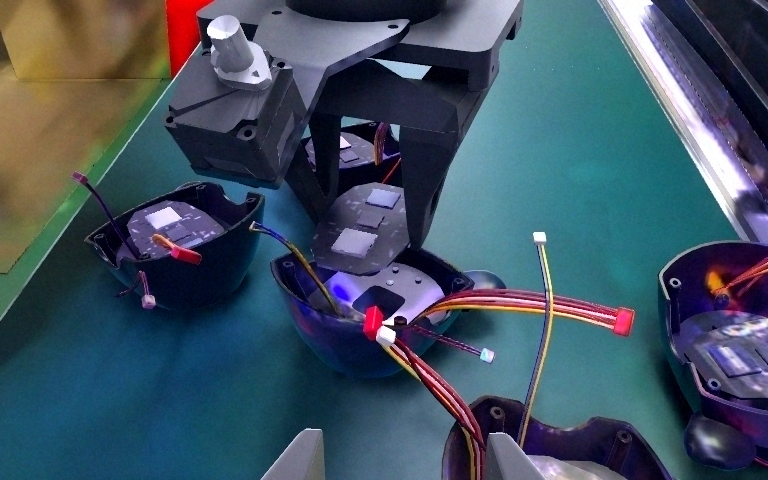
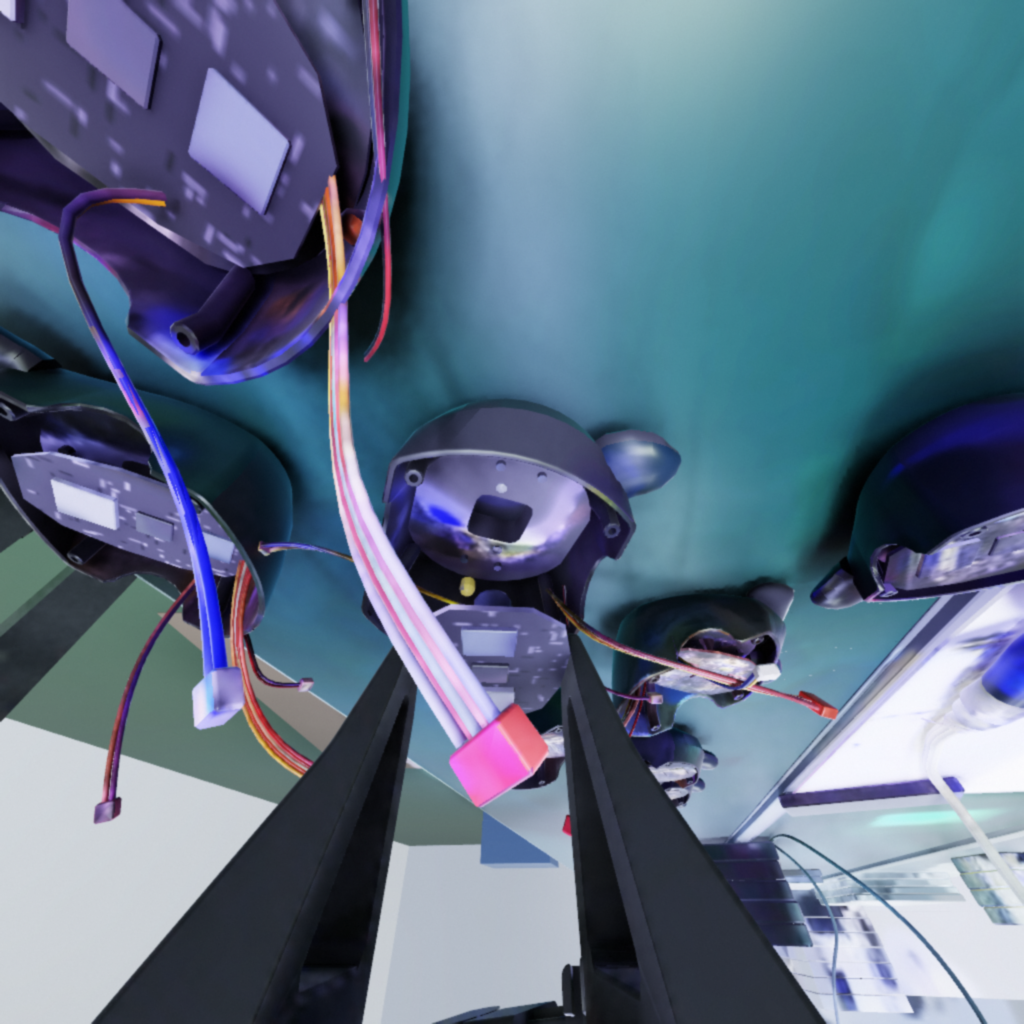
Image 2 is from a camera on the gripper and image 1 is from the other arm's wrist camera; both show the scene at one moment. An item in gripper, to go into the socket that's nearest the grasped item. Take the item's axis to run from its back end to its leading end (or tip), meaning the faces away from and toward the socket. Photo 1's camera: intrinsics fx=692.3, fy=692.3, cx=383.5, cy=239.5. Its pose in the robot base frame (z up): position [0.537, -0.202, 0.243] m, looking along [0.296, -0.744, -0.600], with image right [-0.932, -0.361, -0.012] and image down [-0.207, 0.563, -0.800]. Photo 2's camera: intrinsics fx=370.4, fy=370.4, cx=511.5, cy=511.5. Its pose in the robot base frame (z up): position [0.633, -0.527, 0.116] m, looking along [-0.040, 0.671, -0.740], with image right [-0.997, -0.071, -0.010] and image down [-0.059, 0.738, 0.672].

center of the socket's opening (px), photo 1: [378, 302]
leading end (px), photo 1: [368, 269]
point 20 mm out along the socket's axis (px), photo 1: [377, 270]
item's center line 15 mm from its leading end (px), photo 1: [368, 243]
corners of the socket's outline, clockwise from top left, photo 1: [348, 306], [374, 283], [408, 299], [383, 324]
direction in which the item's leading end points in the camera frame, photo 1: [0.00, 0.79, 0.61]
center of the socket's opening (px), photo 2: [499, 520]
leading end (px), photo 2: [492, 598]
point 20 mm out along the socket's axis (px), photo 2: [497, 562]
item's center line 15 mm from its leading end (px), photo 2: [491, 641]
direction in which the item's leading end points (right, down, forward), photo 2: [0.00, -0.68, 0.74]
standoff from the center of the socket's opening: 27.7 mm
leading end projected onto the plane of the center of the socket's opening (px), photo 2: [496, 537]
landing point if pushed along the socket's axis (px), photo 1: [370, 314]

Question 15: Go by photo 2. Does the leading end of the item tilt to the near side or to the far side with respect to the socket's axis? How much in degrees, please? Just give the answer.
0.4° to the near side

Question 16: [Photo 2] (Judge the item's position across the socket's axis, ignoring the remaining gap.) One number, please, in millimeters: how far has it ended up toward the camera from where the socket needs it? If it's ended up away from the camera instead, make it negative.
-9.0 mm

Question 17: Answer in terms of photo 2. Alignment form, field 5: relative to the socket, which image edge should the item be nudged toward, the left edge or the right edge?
Right edge

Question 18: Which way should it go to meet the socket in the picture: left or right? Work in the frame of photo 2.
Right

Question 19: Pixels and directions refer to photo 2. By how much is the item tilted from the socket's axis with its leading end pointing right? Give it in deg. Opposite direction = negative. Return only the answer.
-0.8
